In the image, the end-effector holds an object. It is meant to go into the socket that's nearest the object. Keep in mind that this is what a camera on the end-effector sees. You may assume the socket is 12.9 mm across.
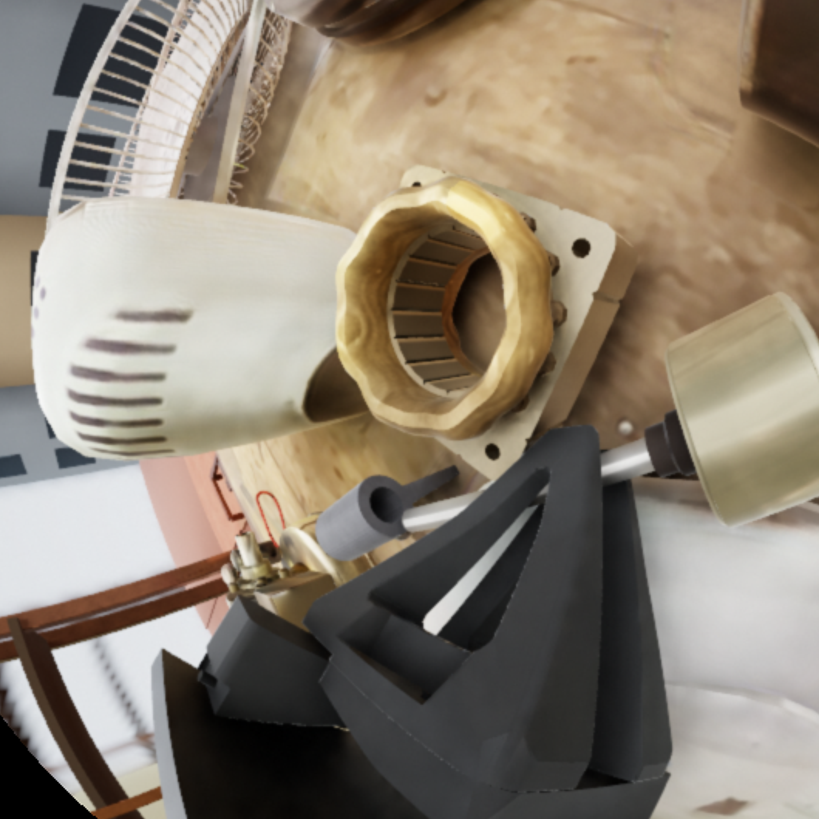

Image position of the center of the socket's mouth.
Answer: (386, 504)

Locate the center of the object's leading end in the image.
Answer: (409, 521)

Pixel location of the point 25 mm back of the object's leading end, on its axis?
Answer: (463, 508)

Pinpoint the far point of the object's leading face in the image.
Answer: (416, 516)

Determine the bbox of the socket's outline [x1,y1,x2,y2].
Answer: [369, 486, 403, 523]

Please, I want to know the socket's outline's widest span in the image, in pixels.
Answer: 39

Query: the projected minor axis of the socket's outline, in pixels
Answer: 30

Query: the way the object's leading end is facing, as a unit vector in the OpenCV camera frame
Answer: [-0.76, 0.40, 0.51]

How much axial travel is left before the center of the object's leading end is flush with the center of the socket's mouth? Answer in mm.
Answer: 1 mm

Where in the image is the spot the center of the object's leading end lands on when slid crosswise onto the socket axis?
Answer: (388, 503)

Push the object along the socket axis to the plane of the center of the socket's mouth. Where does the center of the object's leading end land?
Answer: (406, 522)

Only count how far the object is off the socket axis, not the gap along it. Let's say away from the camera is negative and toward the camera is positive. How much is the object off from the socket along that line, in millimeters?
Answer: -3 mm

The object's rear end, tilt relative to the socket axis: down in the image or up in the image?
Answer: Down

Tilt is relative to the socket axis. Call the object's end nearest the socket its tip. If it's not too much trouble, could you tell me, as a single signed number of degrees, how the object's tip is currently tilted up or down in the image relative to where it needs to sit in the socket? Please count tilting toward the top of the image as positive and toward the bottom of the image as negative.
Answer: +11°
